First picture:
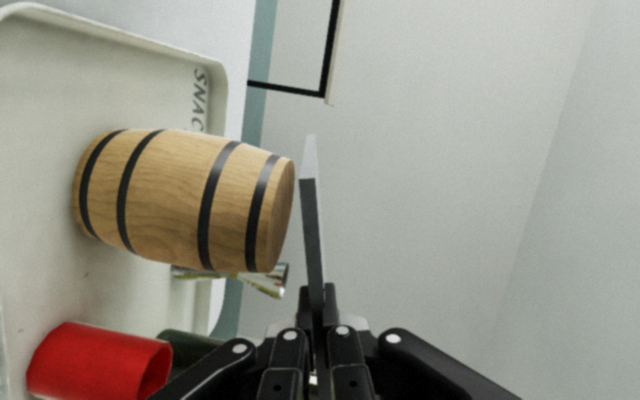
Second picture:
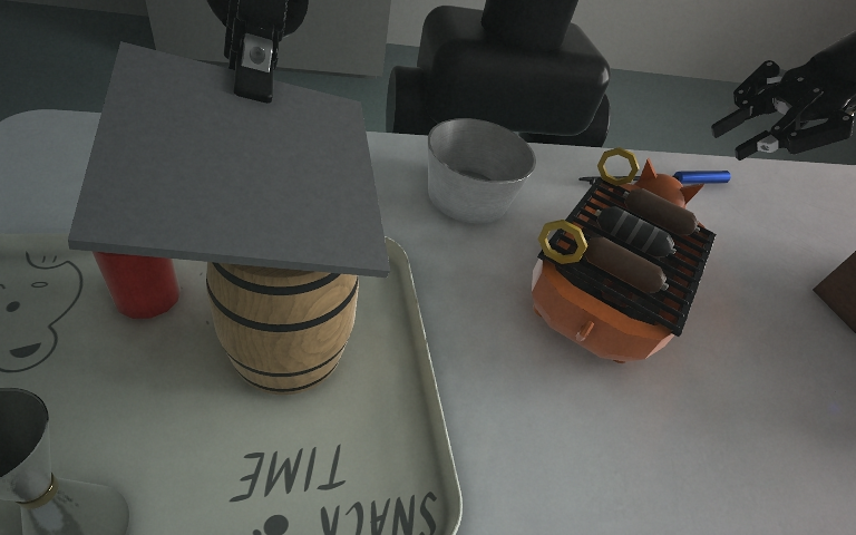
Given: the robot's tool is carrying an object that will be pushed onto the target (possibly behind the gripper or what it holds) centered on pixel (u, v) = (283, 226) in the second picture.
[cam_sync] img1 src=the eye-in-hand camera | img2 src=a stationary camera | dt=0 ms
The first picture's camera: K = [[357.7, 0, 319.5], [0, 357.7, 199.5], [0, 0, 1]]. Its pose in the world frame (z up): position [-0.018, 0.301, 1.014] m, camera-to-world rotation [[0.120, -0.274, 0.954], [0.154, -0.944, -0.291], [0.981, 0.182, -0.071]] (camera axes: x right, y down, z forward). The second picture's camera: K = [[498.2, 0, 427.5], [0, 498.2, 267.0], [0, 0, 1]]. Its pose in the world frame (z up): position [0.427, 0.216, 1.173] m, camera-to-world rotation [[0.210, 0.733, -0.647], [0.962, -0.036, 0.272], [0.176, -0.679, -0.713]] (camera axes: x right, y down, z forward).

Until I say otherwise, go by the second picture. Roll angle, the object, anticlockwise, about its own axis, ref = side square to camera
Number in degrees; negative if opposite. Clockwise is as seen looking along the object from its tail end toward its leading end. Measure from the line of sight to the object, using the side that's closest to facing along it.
8

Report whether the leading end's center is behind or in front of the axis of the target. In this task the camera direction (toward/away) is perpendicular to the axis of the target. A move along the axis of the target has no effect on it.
behind

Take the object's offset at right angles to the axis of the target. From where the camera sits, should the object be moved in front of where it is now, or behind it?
in front

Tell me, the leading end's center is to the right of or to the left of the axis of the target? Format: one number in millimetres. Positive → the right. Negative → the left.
-15.4

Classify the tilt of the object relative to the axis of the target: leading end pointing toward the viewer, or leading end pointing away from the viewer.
away

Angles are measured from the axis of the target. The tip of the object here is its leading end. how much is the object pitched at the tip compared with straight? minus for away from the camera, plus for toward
-8°

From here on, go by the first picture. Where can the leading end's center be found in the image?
(313, 259)

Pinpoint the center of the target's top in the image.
(281, 216)

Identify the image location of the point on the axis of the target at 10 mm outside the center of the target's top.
(296, 219)

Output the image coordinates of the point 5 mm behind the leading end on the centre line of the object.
(321, 259)

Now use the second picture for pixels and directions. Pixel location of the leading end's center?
(250, 161)

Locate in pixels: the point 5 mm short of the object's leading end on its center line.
(251, 155)

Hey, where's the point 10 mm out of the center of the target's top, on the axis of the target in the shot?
(282, 213)

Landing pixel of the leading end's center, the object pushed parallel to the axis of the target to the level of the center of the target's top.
(253, 200)

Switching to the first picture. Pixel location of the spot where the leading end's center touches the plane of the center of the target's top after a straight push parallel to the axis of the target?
(270, 251)

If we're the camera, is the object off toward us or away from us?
toward us

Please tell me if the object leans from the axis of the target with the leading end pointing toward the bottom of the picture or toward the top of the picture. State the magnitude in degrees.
down, 15°
